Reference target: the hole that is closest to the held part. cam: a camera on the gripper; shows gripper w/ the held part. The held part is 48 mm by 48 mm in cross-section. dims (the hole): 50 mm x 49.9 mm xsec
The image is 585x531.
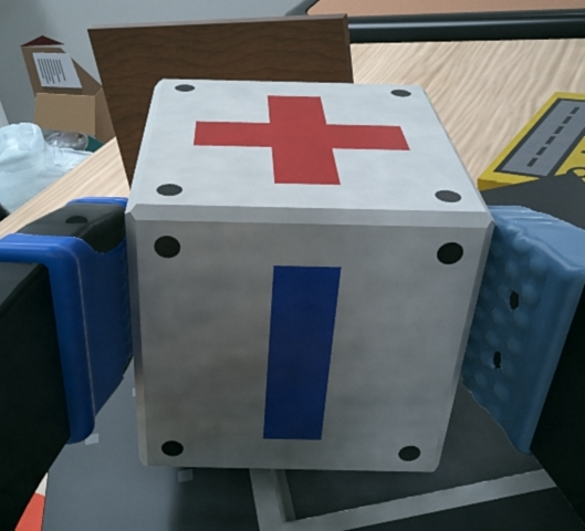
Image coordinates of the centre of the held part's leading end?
(282, 375)
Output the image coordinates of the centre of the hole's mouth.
(394, 387)
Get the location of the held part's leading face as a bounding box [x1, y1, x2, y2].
[138, 297, 438, 478]
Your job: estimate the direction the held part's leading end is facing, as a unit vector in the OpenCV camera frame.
[-0.02, 0.84, 0.55]
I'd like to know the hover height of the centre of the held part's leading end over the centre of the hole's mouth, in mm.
5 mm
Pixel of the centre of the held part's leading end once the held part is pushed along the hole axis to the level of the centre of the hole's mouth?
(285, 396)
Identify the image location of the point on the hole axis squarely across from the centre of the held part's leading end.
(393, 366)
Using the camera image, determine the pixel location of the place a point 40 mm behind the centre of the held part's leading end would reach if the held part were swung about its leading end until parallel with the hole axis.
(247, 183)
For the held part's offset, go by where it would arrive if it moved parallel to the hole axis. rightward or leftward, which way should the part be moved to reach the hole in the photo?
rightward
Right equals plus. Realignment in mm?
20 mm
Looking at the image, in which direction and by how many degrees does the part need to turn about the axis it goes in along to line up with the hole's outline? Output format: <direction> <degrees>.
counterclockwise 7
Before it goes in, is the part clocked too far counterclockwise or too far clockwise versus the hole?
clockwise
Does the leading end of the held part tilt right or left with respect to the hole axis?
Left
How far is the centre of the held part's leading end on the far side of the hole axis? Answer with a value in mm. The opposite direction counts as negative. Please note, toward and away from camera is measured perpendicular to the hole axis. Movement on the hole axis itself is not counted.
1
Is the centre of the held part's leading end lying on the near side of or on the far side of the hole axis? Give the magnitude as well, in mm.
Far side, 1 mm
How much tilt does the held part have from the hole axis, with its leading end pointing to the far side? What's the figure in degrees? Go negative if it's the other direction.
1
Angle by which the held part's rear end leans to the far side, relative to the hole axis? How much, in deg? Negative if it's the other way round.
-1
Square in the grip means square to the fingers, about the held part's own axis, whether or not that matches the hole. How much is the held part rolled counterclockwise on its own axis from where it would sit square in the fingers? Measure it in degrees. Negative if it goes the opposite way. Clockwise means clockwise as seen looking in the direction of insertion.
1
